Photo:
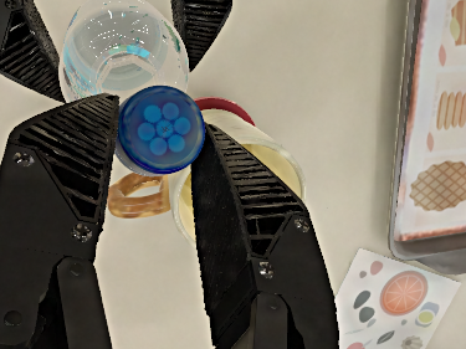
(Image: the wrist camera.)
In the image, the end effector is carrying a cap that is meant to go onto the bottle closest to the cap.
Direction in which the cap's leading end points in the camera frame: [-0.36, 0.11, 0.93]
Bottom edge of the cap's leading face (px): (158, 176)
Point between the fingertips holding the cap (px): (156, 115)
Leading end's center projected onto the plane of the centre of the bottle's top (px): (147, 118)
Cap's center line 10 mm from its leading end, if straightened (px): (154, 142)
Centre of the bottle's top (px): (129, 91)
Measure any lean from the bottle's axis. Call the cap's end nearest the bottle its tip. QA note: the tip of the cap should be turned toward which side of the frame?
Right
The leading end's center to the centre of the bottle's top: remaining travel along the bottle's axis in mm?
Hard to tell from nearly end-on: probably 13 to 33 mm. A look from the side would settle it.
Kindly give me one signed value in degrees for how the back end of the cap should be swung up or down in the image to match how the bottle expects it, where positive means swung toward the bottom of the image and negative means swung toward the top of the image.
+23°
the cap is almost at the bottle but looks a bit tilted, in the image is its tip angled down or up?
its tip is angled down.
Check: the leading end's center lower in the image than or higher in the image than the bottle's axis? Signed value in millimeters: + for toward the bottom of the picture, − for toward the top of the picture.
12
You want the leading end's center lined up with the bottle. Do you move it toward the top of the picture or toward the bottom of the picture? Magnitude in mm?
Up, 12 mm
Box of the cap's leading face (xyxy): [109, 91, 192, 176]
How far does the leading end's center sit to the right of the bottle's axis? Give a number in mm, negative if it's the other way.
6
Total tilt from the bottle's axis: 25°
